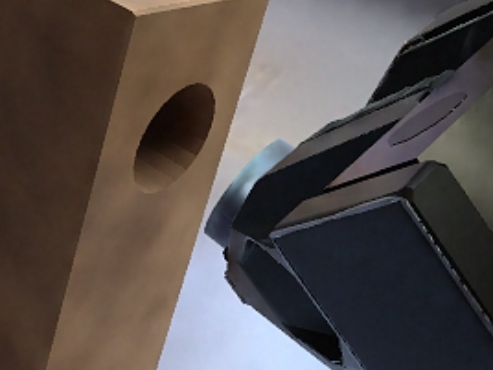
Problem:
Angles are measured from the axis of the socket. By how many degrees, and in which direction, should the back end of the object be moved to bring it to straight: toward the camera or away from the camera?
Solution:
13°, toward the camera
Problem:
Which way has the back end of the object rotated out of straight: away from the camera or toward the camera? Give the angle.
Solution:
Away from the camera, 13°
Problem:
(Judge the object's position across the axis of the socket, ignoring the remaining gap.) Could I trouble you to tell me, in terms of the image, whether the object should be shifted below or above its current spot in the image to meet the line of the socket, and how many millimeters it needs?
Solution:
Above, 1 mm
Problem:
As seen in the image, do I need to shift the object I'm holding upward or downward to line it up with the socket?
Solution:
upward
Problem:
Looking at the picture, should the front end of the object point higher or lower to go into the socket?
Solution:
lower
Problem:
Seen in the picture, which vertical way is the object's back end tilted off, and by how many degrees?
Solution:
Down, 8°
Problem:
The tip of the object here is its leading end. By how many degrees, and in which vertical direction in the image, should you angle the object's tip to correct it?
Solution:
8° down
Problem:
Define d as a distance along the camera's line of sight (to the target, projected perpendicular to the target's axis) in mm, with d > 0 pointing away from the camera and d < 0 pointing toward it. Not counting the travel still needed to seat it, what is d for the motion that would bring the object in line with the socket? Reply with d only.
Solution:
-2
